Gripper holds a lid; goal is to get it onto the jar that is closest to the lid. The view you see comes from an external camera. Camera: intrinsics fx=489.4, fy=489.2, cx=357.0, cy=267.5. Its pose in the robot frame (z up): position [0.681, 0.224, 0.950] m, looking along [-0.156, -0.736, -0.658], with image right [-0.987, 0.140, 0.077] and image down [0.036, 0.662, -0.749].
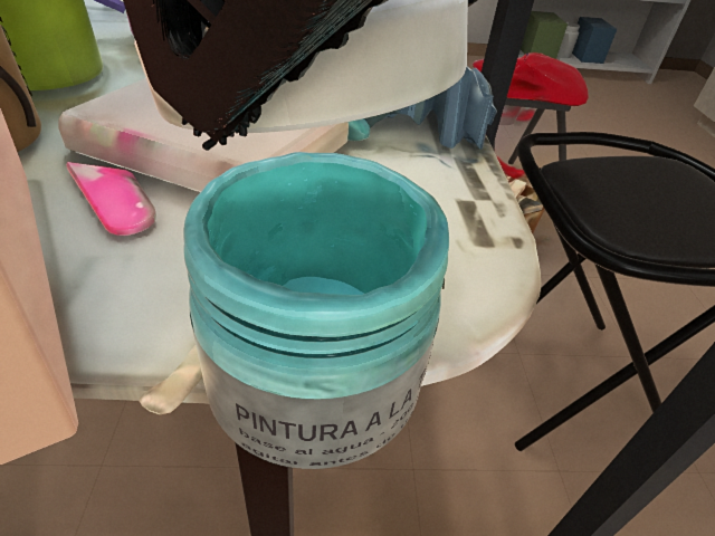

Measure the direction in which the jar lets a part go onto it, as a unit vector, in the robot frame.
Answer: [0.00, 0.00, -1.00]
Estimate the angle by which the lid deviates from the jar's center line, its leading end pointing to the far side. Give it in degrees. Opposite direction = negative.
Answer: -8
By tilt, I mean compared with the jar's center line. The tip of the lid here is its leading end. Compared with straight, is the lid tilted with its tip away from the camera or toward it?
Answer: It's tilted with its tip toward the camera.
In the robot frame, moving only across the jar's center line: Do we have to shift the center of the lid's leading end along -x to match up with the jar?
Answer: yes
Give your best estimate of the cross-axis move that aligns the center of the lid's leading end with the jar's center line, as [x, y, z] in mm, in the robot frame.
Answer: [-2.0, 9.9, 0.0]
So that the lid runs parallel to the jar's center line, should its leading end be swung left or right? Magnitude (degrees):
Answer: 11 deg left
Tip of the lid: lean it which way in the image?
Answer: Left
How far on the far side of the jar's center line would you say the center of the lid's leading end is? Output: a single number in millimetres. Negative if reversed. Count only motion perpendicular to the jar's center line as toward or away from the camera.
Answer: 9.7
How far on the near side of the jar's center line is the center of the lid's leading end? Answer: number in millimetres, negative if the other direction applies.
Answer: -9.7
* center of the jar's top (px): (321, 213)
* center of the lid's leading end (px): (312, 80)
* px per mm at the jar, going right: 3.9
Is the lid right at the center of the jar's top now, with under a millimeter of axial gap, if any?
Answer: no
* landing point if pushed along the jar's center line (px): (310, 192)
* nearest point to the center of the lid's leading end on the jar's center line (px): (325, 97)
